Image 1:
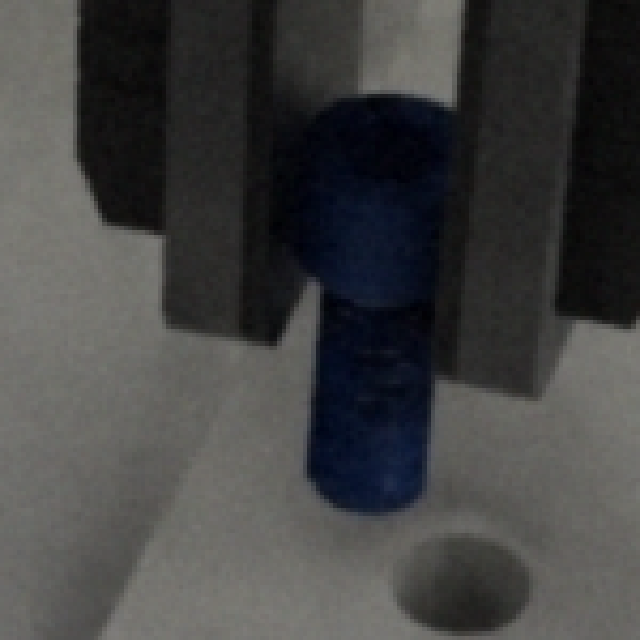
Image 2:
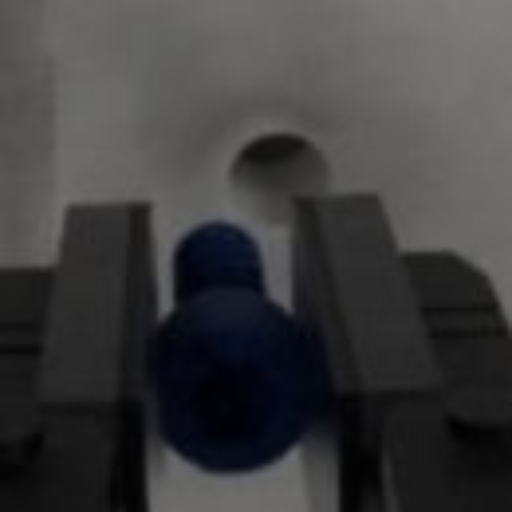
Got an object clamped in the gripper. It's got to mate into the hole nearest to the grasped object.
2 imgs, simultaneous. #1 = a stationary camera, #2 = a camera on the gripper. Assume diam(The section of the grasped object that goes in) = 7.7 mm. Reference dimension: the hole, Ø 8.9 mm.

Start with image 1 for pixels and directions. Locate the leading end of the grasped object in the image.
(365, 478)

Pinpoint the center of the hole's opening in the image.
(460, 582)

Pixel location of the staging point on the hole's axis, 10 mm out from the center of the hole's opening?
(470, 472)

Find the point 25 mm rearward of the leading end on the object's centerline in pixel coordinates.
(393, 168)

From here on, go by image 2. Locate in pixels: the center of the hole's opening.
(278, 181)

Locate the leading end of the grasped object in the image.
(216, 262)

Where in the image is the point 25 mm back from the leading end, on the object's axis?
(232, 394)

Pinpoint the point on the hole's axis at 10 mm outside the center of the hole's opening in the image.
(288, 231)

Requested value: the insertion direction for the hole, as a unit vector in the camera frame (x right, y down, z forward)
[-0.02, -0.37, 0.93]

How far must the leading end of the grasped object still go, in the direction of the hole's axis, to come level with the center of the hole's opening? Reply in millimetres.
10 mm

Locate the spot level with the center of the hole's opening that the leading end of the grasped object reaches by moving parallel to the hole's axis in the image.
(209, 211)

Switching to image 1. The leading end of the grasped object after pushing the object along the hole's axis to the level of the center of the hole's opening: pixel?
(356, 587)

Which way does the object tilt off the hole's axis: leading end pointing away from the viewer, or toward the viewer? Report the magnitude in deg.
Toward, 5°

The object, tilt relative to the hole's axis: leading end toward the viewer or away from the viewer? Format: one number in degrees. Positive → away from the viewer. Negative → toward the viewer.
-5

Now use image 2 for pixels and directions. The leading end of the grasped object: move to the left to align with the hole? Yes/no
No
